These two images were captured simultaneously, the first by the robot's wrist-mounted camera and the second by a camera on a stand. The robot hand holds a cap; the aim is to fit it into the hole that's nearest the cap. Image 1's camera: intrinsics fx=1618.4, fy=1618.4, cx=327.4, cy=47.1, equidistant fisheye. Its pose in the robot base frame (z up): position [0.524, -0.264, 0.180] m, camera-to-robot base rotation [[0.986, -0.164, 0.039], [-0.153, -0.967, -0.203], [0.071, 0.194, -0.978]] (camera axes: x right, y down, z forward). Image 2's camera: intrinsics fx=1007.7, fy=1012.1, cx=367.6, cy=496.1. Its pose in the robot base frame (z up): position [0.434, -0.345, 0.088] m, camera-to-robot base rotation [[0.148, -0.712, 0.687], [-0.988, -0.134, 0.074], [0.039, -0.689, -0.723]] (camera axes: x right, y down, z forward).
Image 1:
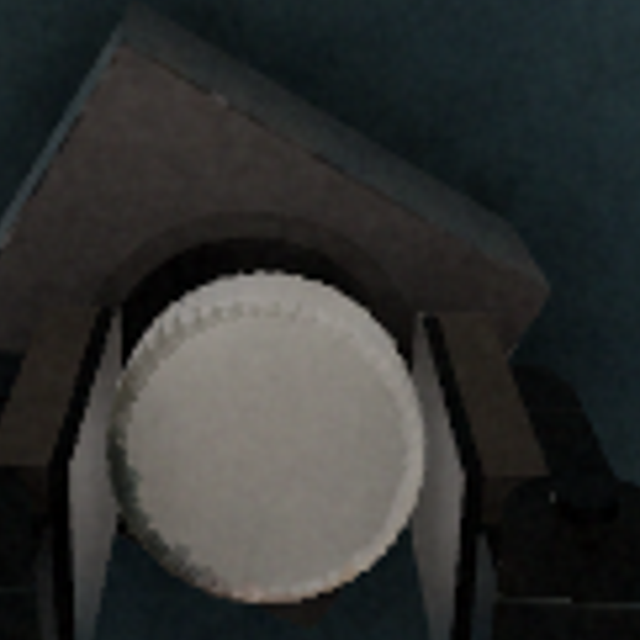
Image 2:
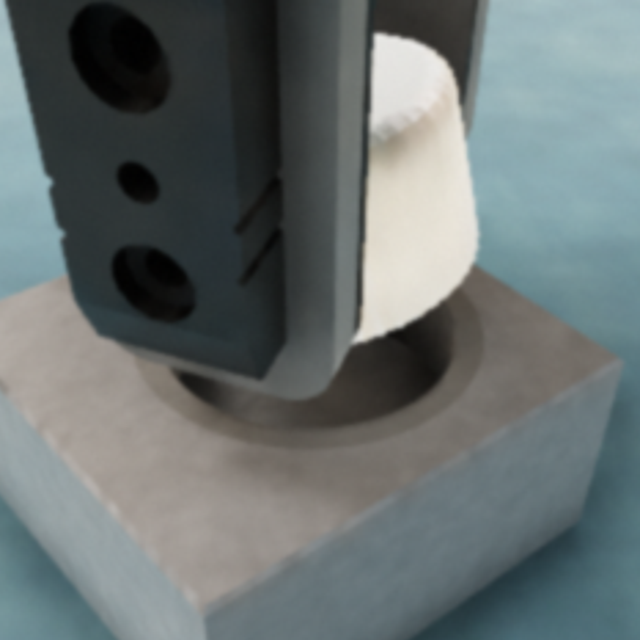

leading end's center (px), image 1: [265, 418]
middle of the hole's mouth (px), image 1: [248, 376]
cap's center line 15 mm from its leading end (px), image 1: [265, 450]
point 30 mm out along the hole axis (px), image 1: [257, 509]
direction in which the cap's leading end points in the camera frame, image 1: [-0.04, 0.03, 1.00]
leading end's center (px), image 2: [329, 263]
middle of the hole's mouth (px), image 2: [309, 327]
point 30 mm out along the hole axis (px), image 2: [308, 30]
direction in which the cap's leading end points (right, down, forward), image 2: [0.19, 0.70, 0.68]
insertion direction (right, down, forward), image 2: [-0.04, 0.69, 0.72]
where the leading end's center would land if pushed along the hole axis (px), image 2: [328, 322]
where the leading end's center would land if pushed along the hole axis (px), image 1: [263, 390]
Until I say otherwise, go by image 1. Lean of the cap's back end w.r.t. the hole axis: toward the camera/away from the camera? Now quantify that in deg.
toward, 13°
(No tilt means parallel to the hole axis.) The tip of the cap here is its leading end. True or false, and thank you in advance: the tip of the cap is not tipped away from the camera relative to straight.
False
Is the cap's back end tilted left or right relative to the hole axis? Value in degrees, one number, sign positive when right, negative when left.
-1
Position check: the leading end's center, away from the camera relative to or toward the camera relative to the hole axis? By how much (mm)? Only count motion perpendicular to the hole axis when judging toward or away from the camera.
away, 1.6 mm
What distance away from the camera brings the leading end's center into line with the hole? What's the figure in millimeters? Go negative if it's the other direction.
-1.6
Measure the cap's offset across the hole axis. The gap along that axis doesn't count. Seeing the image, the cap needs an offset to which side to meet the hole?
The left
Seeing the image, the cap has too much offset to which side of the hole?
The right
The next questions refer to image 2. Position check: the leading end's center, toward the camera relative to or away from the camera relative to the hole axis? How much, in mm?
away, 0.9 mm
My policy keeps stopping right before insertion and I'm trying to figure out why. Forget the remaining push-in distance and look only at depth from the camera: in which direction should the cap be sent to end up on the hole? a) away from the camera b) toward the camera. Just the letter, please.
b
